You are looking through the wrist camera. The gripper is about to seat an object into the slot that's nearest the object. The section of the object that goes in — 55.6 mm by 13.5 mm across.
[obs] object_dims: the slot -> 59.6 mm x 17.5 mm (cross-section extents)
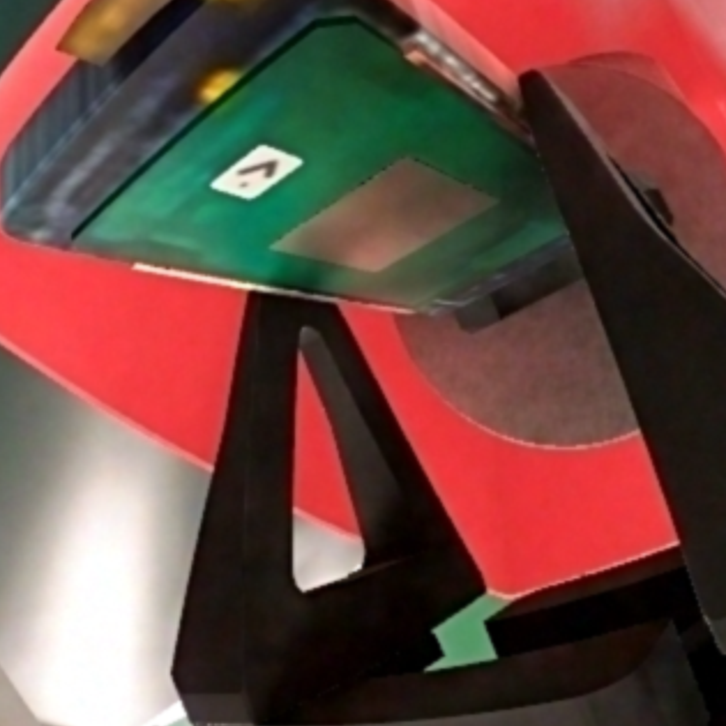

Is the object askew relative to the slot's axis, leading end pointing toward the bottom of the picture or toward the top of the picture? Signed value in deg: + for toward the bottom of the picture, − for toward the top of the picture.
4

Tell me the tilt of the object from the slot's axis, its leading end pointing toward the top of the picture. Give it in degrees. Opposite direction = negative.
-4

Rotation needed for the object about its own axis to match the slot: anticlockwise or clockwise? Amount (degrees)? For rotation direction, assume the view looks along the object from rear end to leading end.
1° anticlockwise

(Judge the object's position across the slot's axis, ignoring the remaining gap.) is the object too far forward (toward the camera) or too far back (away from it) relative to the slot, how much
too far back, 3 mm

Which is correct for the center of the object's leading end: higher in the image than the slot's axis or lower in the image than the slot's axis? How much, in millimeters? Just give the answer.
0 mm

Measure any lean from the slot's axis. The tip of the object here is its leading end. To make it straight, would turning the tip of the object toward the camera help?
No

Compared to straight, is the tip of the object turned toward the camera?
Yes

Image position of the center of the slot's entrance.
(551, 253)

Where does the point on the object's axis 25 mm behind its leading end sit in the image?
(480, 227)

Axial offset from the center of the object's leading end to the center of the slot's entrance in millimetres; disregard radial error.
6 mm

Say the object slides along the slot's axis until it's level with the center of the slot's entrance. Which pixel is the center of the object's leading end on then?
(538, 249)

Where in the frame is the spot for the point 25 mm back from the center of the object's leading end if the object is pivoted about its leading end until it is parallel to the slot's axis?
(485, 238)

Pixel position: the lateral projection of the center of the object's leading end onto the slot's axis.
(543, 251)
